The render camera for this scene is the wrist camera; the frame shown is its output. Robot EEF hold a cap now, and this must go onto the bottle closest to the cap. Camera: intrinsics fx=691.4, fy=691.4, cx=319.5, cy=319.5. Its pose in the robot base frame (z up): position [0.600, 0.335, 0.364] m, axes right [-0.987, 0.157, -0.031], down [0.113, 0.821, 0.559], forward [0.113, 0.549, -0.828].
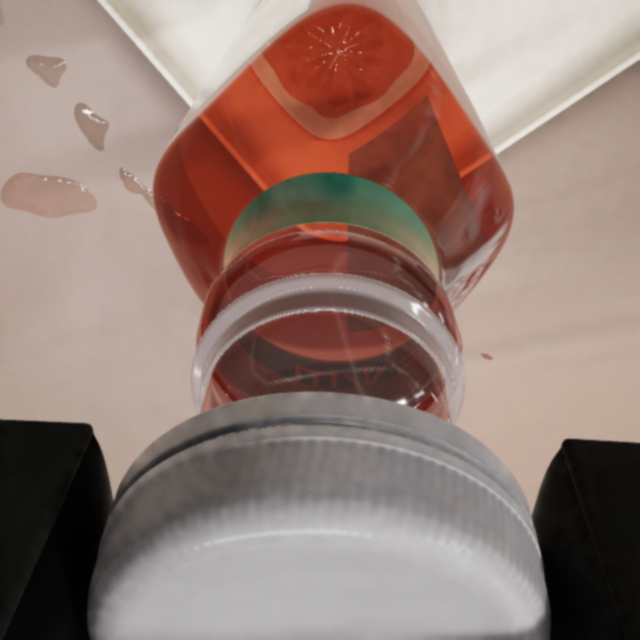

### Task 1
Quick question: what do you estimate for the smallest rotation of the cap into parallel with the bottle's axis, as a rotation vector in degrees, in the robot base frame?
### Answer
[1, 0, 0]
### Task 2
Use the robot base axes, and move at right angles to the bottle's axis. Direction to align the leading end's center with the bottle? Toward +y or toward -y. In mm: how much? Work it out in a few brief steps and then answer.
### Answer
Move to the right ≈ 0.0 mm, along [-0.98, 0.18, 0.00]
Move away from the viewer ≈ 12.0 mm, along [0.18, 0.98, 0.00]
y: 0.0 × 0.18 + 12.0 × 0.98 = 11.8 mm
Answer: +y, 11.8 mm
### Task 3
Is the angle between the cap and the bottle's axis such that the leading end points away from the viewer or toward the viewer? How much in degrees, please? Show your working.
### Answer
If it were straight, the cap would be seen about 52° from end-on
It's seen about 53° from end-on
Its tail end leans 53 - 52 = 1° away from the viewer, so its leading end points toward the viewer
Answer: Toward, 1°
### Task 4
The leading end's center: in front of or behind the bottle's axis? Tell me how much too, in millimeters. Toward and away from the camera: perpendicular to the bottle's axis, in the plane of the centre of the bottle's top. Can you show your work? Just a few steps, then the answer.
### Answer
Leading end at [320, 545], bottle at [323, 464]
Gap along the axis ≈ 22.5 mm
Pushed straight on, it lands at [326, 395]
Its miss has a component of 69.0 px toward the viewer
Scale that way ≈ 5.73 px/mm
Offset = 69.0 / 5.73 = 12.0 mm
Answer: In front, 12.0 mm
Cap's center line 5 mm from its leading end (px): [318, 592]
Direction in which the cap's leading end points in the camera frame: [0.03, -0.58, 0.82]
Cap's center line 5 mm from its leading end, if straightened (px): [319, 591]
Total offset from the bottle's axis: 12.0 mm
